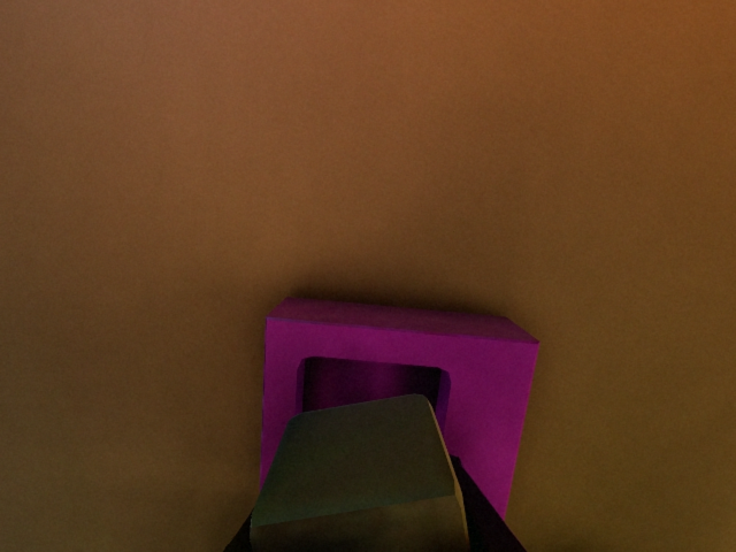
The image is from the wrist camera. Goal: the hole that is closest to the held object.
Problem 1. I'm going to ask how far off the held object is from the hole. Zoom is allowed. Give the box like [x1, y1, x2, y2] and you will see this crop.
[210, 242, 520, 552]
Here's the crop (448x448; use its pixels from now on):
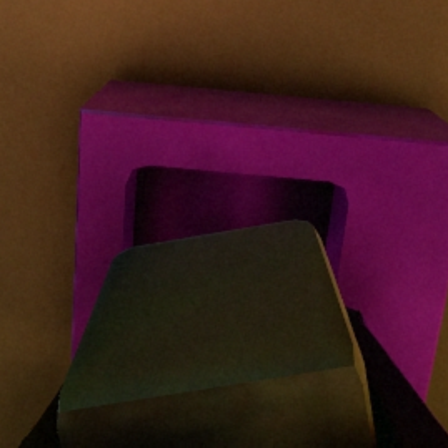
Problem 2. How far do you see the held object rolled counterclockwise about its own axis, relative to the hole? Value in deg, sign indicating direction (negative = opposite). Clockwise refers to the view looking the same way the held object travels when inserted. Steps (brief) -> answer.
Across its leading end, its midline runs from [137, 329] to [324, 299]
Matched to the hole, that would run from [135, 307] to [324, 322]
So it's rolled about 16° counterclockwise
Answer: 16
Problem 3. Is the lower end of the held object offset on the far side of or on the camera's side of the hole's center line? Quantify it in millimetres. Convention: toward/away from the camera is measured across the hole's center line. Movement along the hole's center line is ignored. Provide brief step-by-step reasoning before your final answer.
Leading end at [230, 314], hole at [229, 273]
Gap along the axis ≈ 3.5 mm
Pushed straight in, it lands at [230, 302]
Its miss has a component of 28.2 px away from the camera
Scale that way ≈ 4.27 px/mm
Offset = 28.2 / 4.27 = 6.6 mm
Answer: far side, 6.6 mm
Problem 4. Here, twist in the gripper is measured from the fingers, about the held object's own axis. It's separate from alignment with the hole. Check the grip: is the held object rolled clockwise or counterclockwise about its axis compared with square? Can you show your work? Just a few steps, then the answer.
Across its leading end, its midline runs from [137, 329] to [324, 299]
Square in the fingers, that would run from [135, 316] to [325, 313]
So it's rolled about 9° counterclockwise
Answer: counterclockwise
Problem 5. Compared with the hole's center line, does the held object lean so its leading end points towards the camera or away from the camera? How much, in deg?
0 deg
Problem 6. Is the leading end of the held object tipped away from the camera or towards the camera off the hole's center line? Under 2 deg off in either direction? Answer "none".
none
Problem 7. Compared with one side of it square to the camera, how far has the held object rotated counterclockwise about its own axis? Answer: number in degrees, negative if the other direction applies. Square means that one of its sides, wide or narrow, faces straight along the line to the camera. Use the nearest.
10
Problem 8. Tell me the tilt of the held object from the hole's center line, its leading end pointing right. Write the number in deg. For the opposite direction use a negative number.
-1
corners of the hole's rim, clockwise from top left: [126, 163], [351, 183], [323, 375], [116, 356]
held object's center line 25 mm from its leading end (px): [231, 440]
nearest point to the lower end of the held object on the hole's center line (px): [229, 285]
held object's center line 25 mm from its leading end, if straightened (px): [229, 441]
